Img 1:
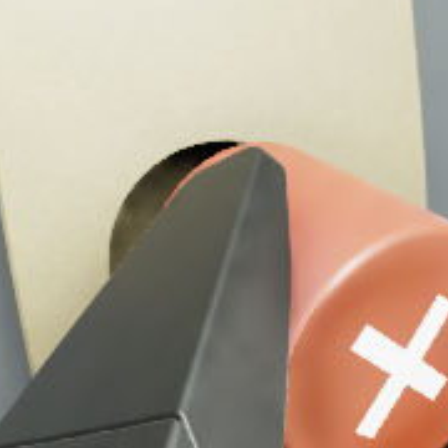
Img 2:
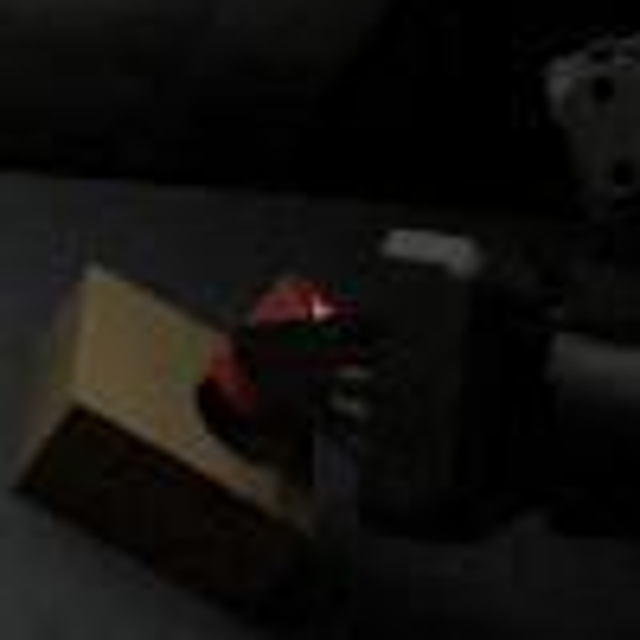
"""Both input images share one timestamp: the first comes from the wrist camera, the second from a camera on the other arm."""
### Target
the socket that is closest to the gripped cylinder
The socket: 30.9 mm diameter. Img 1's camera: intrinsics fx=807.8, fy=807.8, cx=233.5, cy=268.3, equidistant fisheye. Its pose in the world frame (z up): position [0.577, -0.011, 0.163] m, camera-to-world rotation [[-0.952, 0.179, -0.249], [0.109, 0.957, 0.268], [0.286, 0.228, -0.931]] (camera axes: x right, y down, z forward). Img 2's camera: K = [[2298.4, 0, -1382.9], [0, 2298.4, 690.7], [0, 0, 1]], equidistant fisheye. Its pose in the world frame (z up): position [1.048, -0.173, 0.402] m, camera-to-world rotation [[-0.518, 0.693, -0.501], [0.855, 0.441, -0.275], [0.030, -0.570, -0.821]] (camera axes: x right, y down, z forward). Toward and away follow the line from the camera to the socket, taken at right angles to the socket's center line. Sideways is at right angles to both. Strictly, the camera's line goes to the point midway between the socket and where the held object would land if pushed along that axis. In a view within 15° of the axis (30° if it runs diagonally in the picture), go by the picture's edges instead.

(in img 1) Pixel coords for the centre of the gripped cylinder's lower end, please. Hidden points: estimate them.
(248, 252)
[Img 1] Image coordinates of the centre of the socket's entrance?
(224, 257)
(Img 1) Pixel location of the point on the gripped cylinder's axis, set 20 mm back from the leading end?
(340, 316)
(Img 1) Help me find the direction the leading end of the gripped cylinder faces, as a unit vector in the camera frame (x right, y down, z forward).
[-0.48, -0.36, 0.80]
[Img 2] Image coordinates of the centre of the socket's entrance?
(242, 421)
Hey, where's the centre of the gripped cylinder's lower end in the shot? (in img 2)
(248, 400)
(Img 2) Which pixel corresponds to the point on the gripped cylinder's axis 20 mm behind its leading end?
(296, 346)
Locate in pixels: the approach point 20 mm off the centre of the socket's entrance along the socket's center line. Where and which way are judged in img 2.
(281, 369)
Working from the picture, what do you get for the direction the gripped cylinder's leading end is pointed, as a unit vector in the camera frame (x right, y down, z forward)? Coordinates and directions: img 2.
[-0.28, 0.60, 0.75]
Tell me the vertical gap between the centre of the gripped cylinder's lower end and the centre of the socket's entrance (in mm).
5.3
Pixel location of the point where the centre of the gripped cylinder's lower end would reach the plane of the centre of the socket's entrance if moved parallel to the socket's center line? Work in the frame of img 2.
(237, 414)
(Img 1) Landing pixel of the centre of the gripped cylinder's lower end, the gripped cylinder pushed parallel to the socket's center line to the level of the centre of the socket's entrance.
(236, 243)
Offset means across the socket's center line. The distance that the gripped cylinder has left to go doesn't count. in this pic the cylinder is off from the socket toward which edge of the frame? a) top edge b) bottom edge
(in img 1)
a
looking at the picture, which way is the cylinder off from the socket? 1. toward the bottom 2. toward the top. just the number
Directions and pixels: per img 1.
2
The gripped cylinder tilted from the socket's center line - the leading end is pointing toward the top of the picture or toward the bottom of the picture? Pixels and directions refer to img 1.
Up
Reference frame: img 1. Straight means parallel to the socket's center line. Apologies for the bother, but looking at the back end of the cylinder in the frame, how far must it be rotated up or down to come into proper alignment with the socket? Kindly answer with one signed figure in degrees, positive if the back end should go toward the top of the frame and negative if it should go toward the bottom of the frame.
+9°
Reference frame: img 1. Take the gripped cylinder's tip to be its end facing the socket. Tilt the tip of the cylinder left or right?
Right
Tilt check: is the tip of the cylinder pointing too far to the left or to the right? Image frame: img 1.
left
